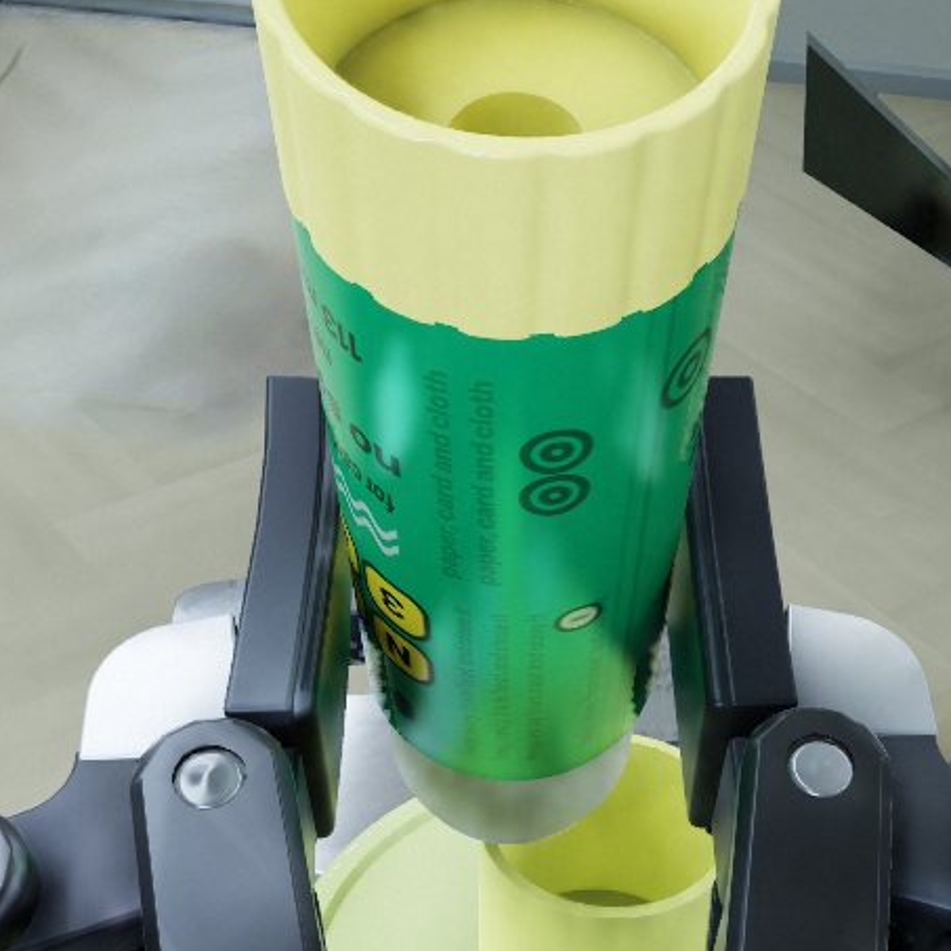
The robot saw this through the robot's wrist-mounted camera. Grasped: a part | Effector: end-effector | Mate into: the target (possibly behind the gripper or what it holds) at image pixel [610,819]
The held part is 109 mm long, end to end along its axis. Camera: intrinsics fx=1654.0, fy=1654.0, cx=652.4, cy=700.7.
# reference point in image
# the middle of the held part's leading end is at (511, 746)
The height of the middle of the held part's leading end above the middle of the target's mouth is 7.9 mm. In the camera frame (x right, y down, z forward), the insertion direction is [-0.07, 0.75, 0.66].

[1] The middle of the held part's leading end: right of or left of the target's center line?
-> Left
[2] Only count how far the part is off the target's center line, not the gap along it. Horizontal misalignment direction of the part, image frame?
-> left
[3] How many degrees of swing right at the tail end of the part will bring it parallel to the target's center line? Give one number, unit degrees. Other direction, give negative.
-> -1
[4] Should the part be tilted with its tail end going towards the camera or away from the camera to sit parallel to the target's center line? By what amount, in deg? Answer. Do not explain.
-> Away, 23 deg
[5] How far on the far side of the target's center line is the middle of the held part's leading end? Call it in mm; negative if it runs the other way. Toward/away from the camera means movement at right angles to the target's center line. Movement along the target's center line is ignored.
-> +3.2
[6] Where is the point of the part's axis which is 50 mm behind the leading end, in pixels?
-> (513, 515)
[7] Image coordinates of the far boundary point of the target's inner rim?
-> (611, 739)
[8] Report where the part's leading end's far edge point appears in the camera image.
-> (518, 652)
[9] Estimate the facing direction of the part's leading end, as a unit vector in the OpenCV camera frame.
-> [-0.08, 0.43, 0.90]
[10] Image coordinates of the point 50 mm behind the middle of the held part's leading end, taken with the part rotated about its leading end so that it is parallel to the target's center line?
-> (521, 365)
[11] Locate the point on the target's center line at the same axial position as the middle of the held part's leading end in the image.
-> (614, 771)
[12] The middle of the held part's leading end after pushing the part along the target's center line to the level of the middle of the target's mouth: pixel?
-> (510, 795)
